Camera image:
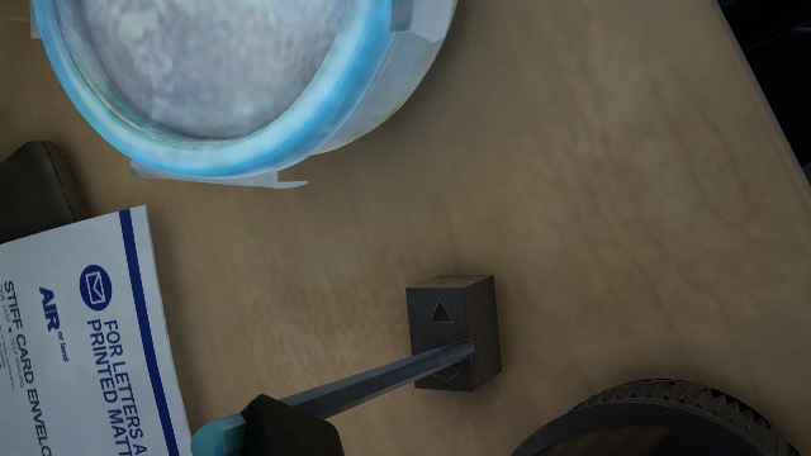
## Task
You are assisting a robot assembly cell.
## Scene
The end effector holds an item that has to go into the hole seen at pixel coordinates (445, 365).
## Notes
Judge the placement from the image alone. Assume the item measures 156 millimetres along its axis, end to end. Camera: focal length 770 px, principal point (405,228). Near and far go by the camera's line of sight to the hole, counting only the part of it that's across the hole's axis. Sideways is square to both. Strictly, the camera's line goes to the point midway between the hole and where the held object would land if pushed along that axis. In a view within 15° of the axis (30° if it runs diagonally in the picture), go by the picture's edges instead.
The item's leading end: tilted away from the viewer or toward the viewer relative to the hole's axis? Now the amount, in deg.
Away, 11°
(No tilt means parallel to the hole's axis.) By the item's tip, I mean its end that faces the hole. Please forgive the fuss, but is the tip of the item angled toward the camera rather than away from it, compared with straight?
No
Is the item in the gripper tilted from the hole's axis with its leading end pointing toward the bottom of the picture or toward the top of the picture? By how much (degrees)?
Down, 3°
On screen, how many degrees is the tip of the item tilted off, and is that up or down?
3°, down
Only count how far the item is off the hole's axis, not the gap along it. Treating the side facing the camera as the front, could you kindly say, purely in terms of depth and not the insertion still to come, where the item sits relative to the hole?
In front of it
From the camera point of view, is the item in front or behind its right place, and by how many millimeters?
In front, 11.9 mm
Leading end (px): (466,348)
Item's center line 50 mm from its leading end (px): (418,366)
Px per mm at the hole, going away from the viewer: 2.3
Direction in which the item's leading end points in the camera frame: [0.37, 0.04, 0.93]
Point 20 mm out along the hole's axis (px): (420,381)
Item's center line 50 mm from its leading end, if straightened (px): (398,390)
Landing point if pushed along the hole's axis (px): (467,347)
